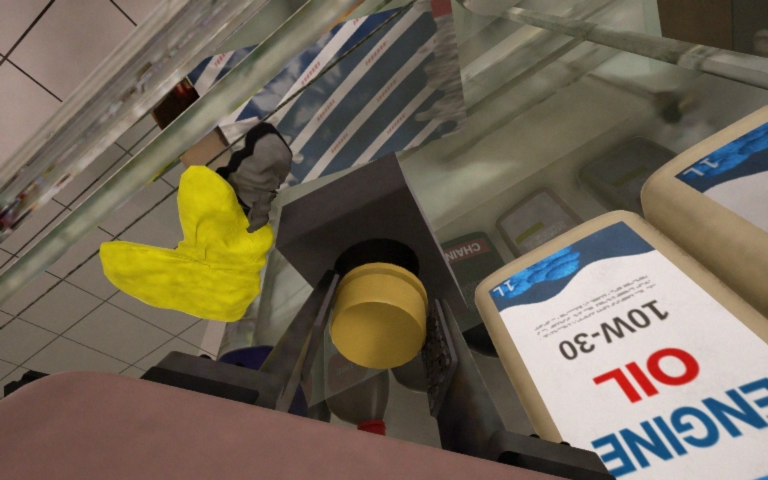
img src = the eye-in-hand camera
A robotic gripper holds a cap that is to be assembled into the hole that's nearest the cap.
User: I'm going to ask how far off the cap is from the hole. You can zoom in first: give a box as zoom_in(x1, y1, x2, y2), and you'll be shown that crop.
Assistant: zoom_in(290, 220, 460, 390)
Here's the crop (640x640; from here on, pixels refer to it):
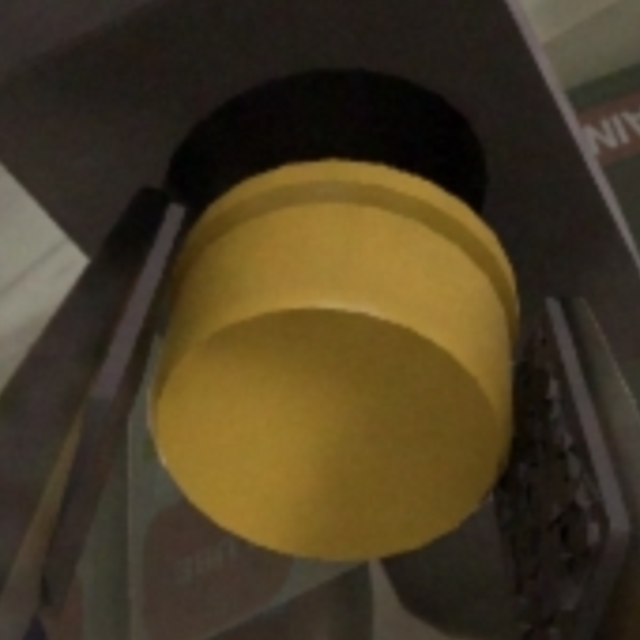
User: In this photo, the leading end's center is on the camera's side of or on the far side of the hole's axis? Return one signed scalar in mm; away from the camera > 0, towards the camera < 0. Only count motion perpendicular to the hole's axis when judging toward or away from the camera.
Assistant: 0.4
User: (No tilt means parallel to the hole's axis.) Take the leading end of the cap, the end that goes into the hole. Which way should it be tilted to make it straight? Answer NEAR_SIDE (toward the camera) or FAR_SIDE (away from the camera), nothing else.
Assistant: NEAR_SIDE
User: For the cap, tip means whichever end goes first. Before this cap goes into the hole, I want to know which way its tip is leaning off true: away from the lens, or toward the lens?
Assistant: Away from the lens
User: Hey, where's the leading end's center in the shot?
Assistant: (344, 304)
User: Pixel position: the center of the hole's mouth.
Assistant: (326, 199)
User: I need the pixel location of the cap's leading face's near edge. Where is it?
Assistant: (326, 160)
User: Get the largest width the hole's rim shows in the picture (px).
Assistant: 331
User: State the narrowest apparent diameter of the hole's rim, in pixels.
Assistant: 240
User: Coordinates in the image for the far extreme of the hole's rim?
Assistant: (344, 308)
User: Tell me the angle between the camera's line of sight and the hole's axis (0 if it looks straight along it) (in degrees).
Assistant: 44
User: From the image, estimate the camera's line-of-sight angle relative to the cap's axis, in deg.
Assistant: 40
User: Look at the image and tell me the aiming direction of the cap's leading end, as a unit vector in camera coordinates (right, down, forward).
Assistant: [0.08, -0.49, 0.87]
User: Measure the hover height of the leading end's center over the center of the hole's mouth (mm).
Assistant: 20.0
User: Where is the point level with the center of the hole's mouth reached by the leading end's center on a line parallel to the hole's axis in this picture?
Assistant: (327, 201)
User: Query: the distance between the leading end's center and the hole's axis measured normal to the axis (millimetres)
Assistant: 0.4
